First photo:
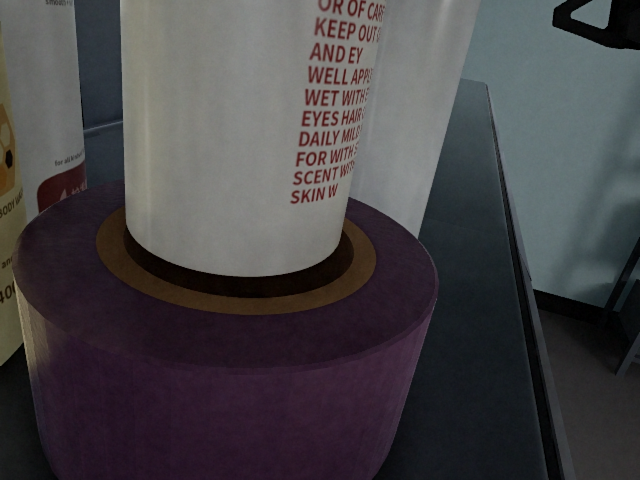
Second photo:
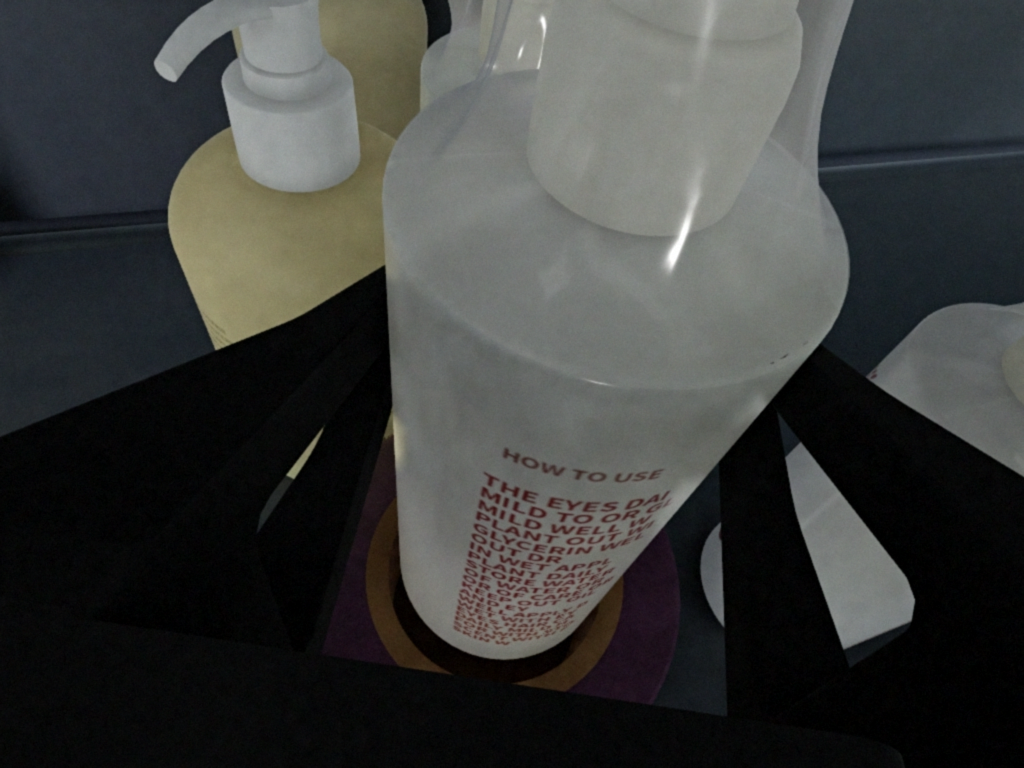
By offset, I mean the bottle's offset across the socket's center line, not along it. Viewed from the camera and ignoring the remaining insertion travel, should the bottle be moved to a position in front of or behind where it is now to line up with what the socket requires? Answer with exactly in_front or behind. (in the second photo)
in_front
